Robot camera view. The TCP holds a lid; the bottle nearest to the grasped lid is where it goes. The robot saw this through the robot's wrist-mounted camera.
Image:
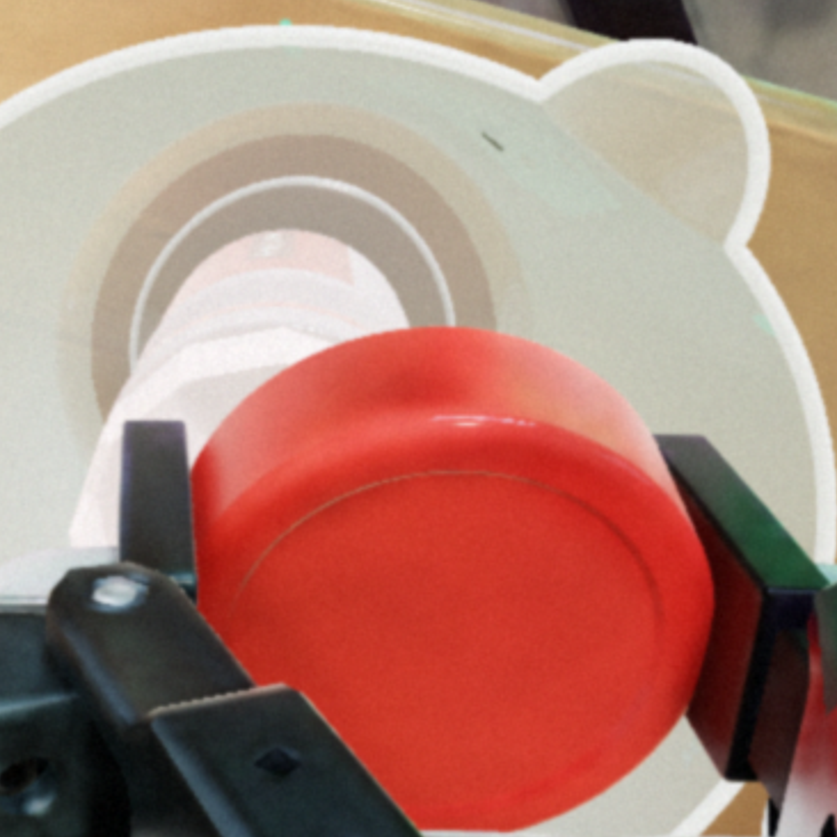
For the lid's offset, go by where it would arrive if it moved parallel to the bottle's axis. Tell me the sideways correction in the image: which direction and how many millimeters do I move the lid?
Left, 18 mm

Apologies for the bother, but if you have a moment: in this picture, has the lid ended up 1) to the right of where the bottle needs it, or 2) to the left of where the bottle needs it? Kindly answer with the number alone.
1

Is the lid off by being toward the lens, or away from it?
Toward the lens, 3 mm.

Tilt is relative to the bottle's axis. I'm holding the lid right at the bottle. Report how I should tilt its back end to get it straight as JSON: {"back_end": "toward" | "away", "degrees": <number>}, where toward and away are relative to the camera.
{"back_end": "toward", "degrees": 16}
